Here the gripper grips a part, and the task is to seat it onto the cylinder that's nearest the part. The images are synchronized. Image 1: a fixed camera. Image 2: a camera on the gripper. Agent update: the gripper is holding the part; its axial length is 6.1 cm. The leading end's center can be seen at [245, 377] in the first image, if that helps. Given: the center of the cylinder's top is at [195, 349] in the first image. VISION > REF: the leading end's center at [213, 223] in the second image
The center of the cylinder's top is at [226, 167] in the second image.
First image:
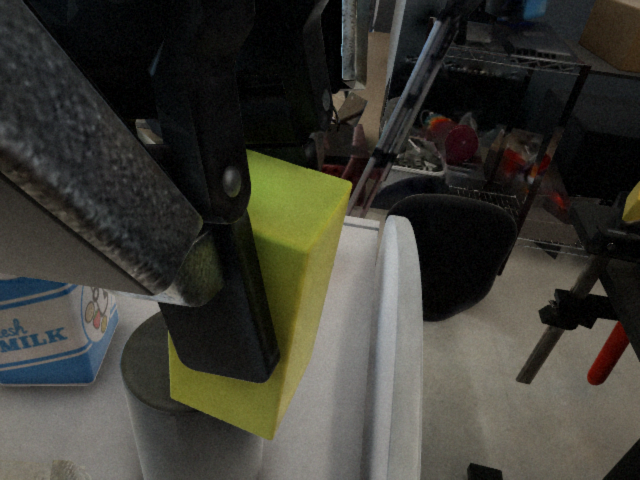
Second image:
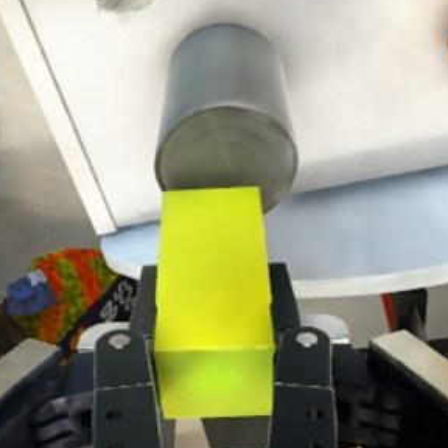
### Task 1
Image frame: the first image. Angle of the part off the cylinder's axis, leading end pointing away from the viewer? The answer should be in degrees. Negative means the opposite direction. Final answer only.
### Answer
1
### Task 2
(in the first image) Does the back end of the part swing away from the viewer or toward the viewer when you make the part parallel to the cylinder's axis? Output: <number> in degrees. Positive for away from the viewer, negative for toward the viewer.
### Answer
1
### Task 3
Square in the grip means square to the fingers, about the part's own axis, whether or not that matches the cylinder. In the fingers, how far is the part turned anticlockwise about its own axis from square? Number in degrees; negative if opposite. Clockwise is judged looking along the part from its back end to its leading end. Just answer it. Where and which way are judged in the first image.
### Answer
1
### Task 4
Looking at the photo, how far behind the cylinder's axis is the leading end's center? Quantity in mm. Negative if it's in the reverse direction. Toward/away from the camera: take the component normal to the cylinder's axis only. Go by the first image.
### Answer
-14.0
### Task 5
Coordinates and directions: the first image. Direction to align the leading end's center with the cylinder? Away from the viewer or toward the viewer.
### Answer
Away
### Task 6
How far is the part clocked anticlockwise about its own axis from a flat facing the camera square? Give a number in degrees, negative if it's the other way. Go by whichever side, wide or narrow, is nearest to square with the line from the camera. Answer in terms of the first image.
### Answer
-21
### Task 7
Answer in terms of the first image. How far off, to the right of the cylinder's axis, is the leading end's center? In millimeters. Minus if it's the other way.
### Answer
13.9
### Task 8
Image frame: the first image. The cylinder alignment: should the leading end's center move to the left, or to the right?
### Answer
Left
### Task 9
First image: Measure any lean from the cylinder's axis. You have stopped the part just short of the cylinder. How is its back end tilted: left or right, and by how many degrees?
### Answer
Right, 4°
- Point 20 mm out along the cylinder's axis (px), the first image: [191, 301]
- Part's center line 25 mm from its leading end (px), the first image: [252, 314]
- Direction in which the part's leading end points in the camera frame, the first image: [-0.17, 0.80, 0.58]
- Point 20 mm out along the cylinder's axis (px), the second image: [226, 207]
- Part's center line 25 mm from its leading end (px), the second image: [214, 280]
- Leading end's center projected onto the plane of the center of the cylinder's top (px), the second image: [213, 218]
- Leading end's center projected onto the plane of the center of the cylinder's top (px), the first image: [245, 383]
